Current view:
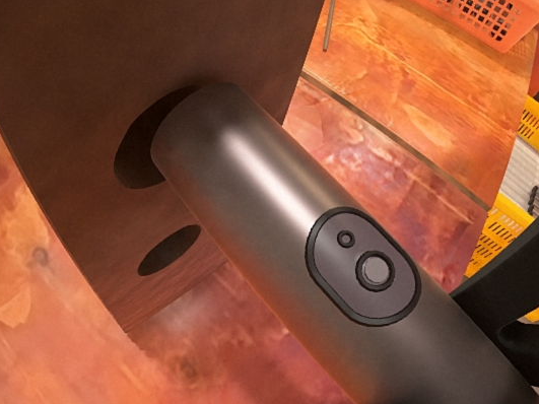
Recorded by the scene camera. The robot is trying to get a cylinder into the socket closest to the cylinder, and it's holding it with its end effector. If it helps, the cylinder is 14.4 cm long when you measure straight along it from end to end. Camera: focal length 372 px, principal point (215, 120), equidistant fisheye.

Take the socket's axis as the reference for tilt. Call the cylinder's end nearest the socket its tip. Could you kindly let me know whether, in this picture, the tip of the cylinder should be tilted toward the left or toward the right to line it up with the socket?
The tip should be tilted toward the left.
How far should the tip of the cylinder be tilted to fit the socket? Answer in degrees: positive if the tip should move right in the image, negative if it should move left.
-3°
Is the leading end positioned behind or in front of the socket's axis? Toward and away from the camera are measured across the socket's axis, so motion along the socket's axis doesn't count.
In front
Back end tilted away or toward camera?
toward
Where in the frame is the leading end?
(200, 128)
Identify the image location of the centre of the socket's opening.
(171, 140)
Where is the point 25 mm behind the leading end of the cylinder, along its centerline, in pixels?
(285, 223)
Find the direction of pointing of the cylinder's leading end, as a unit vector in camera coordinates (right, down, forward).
[-0.60, -0.64, 0.49]
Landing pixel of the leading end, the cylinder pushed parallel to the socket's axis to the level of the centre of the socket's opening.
(187, 115)
